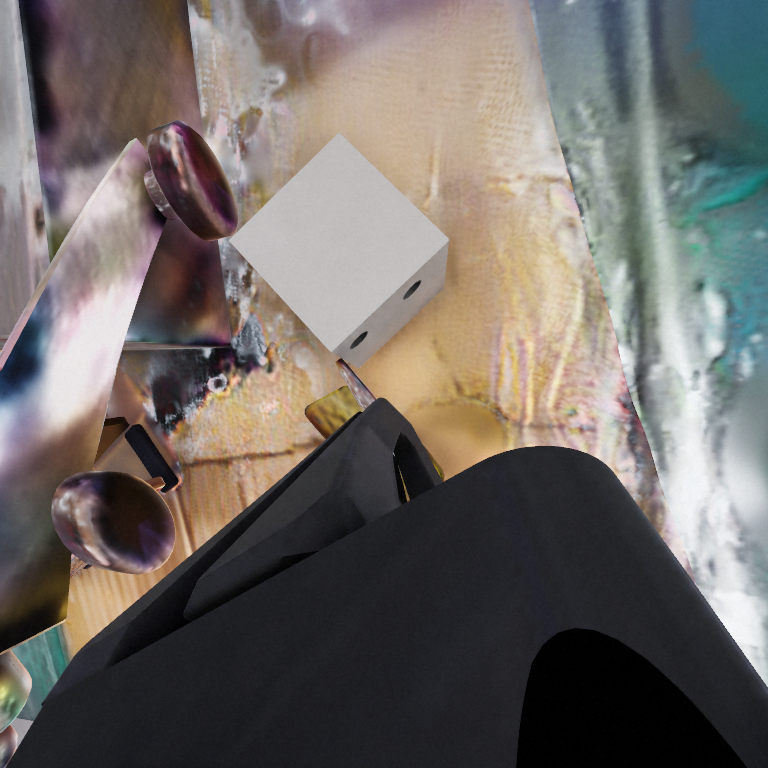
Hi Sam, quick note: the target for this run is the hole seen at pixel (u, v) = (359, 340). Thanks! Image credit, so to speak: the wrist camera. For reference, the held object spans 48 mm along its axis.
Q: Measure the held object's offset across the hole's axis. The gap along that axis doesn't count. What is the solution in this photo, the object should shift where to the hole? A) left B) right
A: B
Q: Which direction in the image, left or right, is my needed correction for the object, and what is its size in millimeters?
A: Right, 8.9 mm
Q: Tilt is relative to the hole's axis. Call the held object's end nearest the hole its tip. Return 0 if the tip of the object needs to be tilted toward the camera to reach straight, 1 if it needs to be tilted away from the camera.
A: 1
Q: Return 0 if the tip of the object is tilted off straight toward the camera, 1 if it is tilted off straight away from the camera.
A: 0
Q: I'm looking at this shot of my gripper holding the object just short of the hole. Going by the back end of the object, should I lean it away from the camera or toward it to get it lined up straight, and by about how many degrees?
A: Toward the camera, 9°
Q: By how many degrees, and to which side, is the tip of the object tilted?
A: 7° to the right
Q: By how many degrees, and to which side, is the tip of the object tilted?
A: 7° to the right
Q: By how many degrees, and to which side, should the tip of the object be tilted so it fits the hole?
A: 7° to the left
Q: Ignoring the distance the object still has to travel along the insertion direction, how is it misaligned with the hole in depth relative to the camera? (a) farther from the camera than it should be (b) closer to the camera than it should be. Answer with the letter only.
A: b
